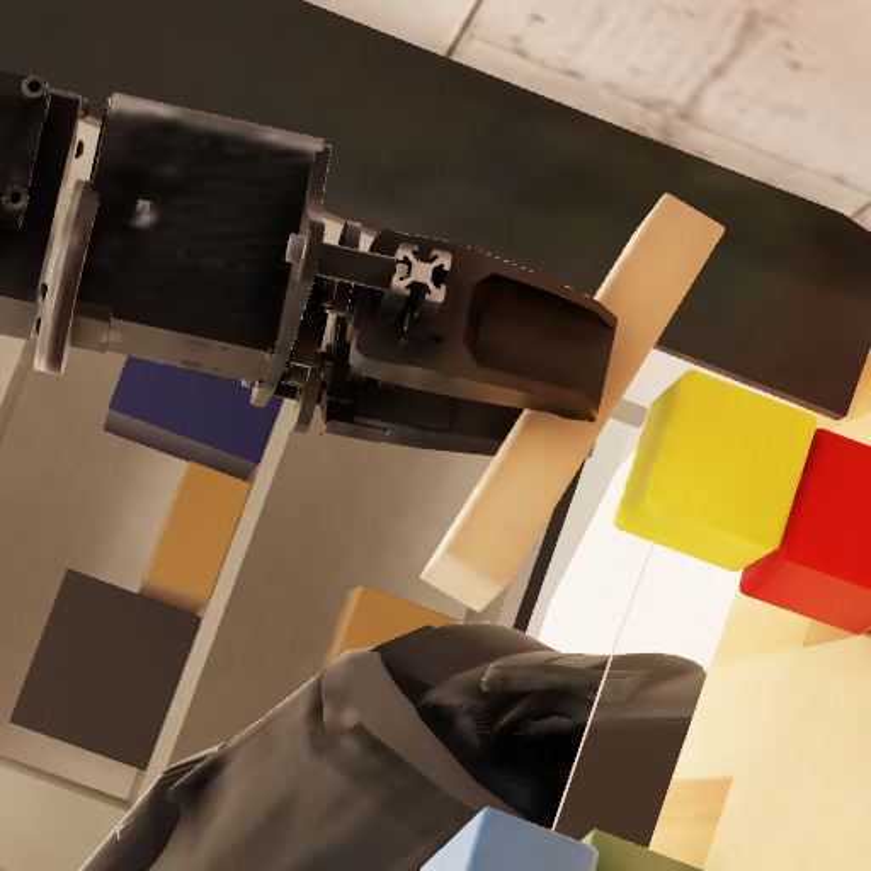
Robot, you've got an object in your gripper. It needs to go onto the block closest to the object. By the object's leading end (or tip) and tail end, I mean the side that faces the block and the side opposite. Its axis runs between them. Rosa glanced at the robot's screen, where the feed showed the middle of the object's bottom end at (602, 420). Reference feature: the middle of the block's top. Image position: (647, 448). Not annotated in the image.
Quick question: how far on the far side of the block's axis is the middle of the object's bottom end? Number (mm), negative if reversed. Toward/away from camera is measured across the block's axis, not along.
-0.6
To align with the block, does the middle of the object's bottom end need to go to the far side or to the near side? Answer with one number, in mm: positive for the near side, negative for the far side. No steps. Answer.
-0.6
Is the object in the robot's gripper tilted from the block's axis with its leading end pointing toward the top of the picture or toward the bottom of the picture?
down
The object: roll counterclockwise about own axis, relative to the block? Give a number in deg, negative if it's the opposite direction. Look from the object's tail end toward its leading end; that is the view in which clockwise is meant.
0.4
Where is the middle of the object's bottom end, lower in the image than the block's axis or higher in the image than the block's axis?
higher
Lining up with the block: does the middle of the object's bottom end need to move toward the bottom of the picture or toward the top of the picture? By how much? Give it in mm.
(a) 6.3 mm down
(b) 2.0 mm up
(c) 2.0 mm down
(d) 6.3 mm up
c
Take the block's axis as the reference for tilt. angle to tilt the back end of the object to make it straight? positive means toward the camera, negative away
+4.8°
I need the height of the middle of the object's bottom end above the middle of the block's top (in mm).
10.9
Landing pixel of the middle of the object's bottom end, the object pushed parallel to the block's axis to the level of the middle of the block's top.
(651, 439)
